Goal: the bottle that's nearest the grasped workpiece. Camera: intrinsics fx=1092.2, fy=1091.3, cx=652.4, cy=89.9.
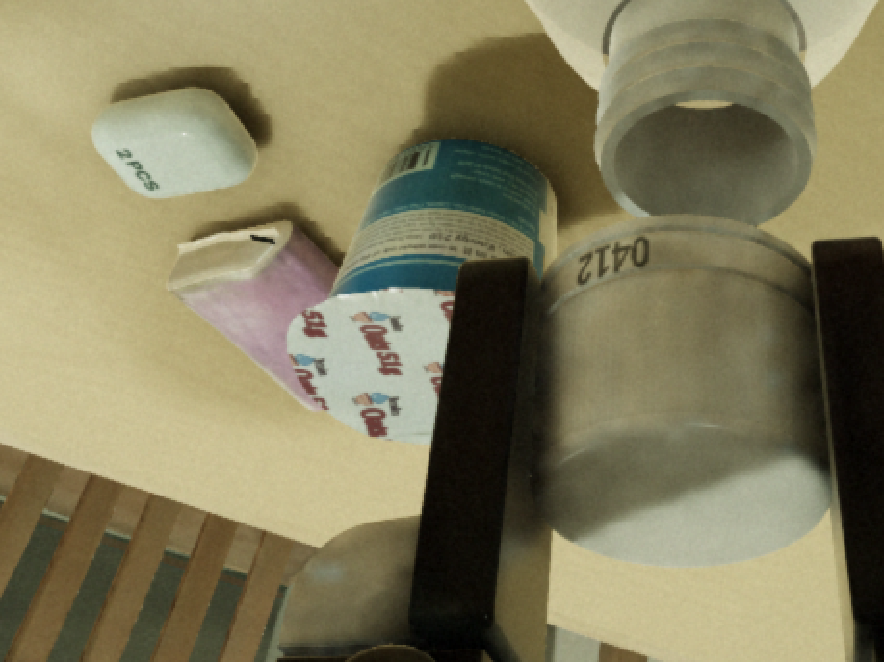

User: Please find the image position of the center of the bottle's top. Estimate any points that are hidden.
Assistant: x=705, y=167
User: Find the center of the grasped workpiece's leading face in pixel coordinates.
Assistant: x=680, y=306
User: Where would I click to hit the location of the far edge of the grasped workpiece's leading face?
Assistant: x=682, y=385
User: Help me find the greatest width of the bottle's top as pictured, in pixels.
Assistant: 212
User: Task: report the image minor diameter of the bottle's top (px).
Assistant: 145
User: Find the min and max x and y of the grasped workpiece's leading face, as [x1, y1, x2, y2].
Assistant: [536, 212, 825, 385]
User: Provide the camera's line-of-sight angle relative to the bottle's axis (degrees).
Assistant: 47
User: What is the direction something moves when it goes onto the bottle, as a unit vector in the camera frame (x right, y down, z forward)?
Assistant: [0.02, -0.68, 0.73]
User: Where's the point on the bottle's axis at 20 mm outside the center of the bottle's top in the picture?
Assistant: x=708, y=306
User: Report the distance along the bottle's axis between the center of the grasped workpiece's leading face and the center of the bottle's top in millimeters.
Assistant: 15.2 mm
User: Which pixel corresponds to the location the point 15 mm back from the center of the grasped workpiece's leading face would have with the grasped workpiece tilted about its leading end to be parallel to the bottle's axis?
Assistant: x=679, y=427
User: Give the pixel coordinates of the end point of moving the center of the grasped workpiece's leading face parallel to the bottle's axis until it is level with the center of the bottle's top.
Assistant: x=681, y=204
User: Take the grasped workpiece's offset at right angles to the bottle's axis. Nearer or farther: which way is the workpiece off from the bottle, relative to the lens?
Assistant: Farther
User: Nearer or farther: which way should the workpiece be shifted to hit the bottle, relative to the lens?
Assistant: Nearer
